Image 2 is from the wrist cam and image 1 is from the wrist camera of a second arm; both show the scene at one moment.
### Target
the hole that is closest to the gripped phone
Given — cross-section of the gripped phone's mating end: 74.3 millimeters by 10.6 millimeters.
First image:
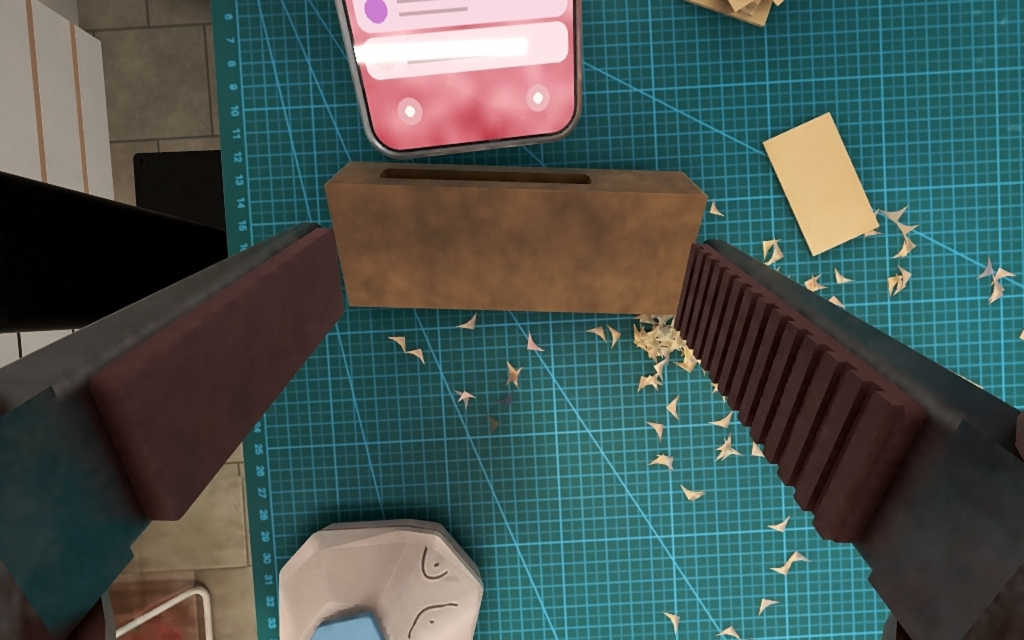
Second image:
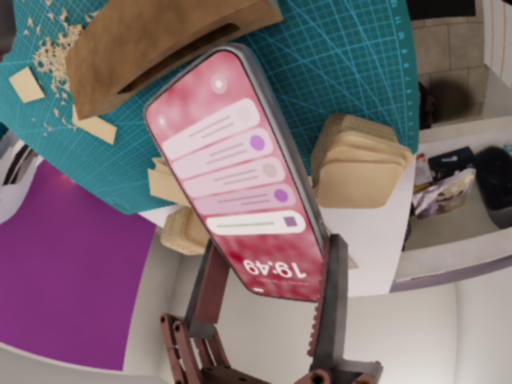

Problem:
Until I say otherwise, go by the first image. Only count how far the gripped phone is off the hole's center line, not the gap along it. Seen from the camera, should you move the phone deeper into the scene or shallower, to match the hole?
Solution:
Shallower

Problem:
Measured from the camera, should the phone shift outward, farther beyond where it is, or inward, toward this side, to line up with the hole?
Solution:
Inward

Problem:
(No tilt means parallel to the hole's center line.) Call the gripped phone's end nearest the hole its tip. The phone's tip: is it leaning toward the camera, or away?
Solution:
toward

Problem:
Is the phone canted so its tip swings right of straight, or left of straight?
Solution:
Right

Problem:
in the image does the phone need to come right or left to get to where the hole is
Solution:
right

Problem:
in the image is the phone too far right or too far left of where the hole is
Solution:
too far left
